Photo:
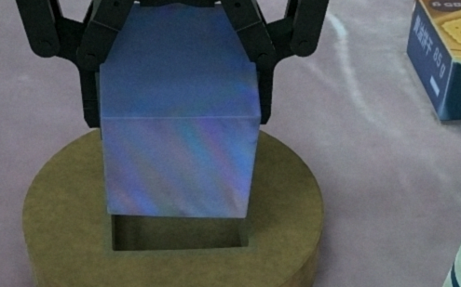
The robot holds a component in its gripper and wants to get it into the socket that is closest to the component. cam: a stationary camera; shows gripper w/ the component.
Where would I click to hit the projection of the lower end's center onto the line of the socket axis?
[175, 153]

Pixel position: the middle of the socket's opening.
[177, 201]

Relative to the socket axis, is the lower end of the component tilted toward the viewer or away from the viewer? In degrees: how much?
Away, 15 degrees

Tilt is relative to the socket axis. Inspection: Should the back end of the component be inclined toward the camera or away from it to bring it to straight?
The back end should be inclined 15° away from the camera.

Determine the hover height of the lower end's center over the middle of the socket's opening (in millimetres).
33.8 mm

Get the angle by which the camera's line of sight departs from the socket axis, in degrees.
47 degrees

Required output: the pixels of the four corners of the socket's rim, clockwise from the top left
[111, 159], [236, 155], [248, 246], [108, 253]

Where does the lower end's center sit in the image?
[177, 158]

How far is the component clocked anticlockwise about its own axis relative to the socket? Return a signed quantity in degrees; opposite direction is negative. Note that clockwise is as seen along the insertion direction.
-3

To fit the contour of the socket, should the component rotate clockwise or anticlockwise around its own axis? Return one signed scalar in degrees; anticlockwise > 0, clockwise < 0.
3

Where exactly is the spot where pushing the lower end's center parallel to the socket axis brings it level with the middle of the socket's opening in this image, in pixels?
[178, 206]

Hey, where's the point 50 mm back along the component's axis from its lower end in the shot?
[176, 97]

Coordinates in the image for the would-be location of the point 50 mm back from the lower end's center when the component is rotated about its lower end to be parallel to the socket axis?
[174, 78]

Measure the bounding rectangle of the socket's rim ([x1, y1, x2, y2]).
[108, 155, 248, 253]

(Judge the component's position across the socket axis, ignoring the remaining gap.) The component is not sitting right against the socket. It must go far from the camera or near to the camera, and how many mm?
Far from the camera, by 4.0 mm.

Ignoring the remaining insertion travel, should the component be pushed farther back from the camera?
Yes.

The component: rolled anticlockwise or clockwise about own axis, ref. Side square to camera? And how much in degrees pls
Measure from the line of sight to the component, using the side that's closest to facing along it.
Clockwise, 1 degree
